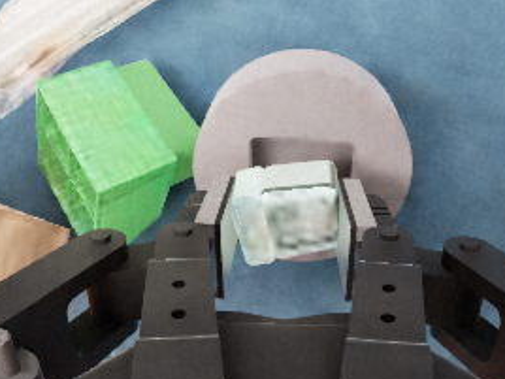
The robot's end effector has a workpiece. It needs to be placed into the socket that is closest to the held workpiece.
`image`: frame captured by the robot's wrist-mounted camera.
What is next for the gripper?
Swing the workpiece's back end 3.9 degrees away from the viewer, pivoting on its leading end. Twist it 11.3 degrees clockwise, as seen from its back end. Move the workpiece 4.4 mm to the right. Then push it straight in.
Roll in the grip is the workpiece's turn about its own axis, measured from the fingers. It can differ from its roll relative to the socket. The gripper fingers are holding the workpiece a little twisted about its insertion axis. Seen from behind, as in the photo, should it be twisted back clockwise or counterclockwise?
Clockwise
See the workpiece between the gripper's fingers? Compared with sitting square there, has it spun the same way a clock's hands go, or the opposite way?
It has spun the opposite way to a clock's hands, by 12.1°.
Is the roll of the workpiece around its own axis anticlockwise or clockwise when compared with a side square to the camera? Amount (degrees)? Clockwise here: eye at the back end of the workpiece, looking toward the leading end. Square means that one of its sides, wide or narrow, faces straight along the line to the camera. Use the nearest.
11.4 degrees anticlockwise
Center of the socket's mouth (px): [302, 176]
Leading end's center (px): [289, 194]
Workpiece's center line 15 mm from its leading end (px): [289, 217]
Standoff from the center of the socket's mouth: 12.5 mm
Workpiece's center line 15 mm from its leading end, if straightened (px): [289, 220]
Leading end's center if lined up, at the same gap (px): [303, 194]
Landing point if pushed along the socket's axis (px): [290, 176]
